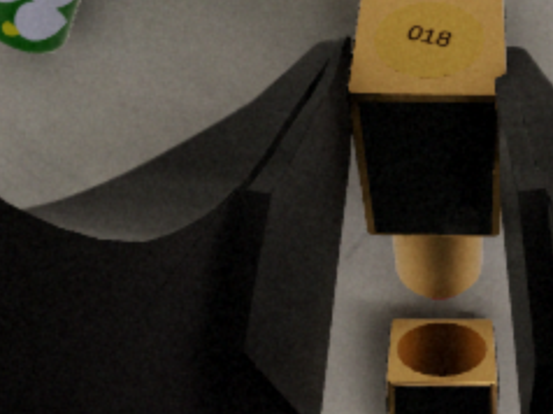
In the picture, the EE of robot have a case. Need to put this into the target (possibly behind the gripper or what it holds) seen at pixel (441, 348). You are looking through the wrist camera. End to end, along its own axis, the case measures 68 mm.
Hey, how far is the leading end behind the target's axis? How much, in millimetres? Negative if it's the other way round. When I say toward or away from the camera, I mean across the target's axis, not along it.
-0.7

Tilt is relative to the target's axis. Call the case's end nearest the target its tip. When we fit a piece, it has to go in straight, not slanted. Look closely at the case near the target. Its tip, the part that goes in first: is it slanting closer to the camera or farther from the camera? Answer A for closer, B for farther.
B

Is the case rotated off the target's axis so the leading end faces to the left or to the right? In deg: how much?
1 degree right
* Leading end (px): [439, 275]
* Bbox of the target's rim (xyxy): [397, 322, 486, 376]
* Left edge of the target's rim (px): [396, 348]
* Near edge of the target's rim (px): [442, 376]
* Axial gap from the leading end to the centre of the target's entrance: 20.4 mm
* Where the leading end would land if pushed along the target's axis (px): [440, 350]
